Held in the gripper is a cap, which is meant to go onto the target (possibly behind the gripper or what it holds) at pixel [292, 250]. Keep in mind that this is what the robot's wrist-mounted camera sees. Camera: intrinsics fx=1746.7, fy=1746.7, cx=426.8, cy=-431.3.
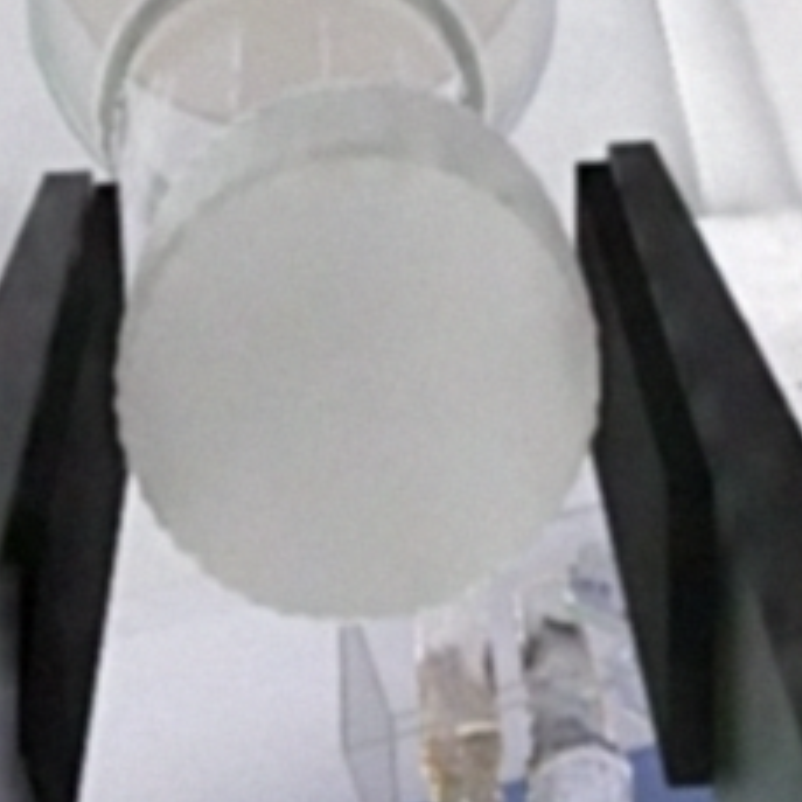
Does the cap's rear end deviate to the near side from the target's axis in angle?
yes
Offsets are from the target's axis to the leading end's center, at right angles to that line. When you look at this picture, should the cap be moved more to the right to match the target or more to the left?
left
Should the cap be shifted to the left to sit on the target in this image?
Yes
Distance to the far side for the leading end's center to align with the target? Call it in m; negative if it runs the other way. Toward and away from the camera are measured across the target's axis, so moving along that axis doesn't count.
0.000
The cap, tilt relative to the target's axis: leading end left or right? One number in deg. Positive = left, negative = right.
-0.4
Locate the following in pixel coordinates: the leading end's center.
(355, 291)
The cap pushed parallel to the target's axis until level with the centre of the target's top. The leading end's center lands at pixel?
(354, 247)
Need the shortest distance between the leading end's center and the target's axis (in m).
0.006 m
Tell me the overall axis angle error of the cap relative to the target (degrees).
16.3 degrees
